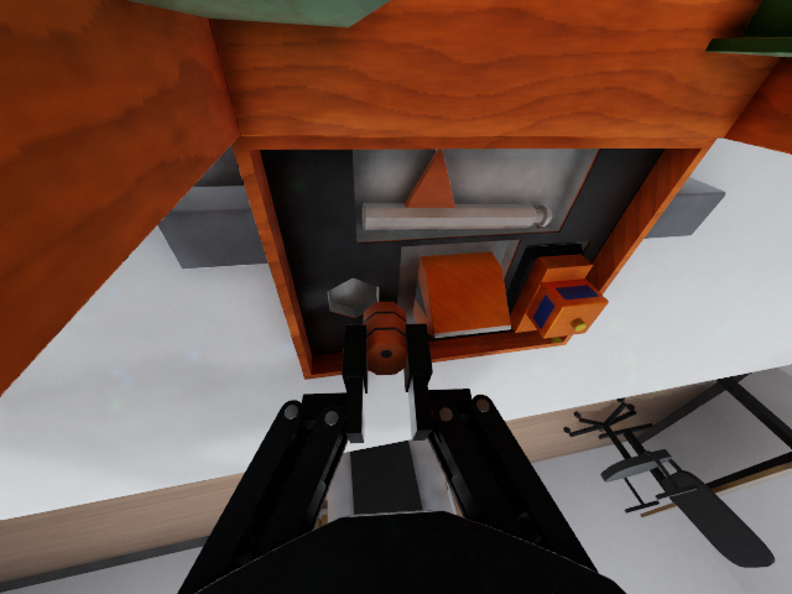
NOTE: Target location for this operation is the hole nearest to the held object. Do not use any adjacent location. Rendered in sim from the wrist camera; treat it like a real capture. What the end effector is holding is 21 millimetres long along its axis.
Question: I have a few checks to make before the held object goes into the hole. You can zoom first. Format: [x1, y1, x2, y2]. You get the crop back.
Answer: [280, 230, 470, 420]
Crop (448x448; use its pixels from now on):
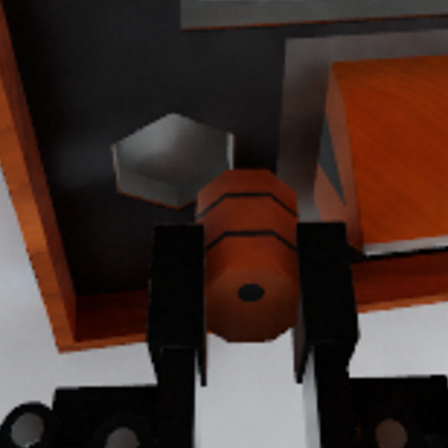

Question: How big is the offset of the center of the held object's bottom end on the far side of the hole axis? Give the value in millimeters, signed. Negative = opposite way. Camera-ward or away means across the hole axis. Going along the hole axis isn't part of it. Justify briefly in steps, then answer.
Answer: Leading end at (246, 205), hole at (175, 165)
Gap along the axis ≈ 4.1 mm
Pushed straight in, it lands at (242, 186)
Its miss has a component of 31.3 px farther from the camera
Scale that way ≈ 4.53 px/mm
Offset = 31.3 / 4.53 = 6.9 mm
Final answer: 6.9

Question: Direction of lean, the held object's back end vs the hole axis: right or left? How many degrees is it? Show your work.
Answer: Leading end at (246, 205)
20 mm back along its center line: (250, 302)
If it were straight, that would be at (268, 312)
The difference has a component of 17.2 px left
At about 7.44 px/mm, that's 17.2 / 7.44 = 2.3 mm
Its back end leans asin(2.3 / 20) = 7° that way, so its leading end points right
Final answer: 7° left

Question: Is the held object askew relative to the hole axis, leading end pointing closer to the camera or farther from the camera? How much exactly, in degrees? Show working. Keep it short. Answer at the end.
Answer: Leading end at (246, 205)
20 mm back along its center line: (250, 302)
If it were straight, that would be at (268, 312)
The difference has a component of 11.2 px closer to the camera
At about 4.25 px/mm, that's 11.2 / 4.25 = 2.6 mm
Its back end leans asin(2.6 / 20) = 7° that way, so its leading end points farther from the camera
Final answer: 7° farther

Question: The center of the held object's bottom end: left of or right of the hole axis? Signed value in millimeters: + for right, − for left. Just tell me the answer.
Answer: 9.8

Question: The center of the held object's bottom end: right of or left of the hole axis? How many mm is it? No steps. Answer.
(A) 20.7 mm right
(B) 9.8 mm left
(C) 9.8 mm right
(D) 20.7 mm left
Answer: C

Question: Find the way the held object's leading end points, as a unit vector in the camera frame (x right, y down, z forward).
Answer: [-0.06, -0.59, 0.80]

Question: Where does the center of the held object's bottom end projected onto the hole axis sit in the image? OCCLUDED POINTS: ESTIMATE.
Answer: (177, 185)
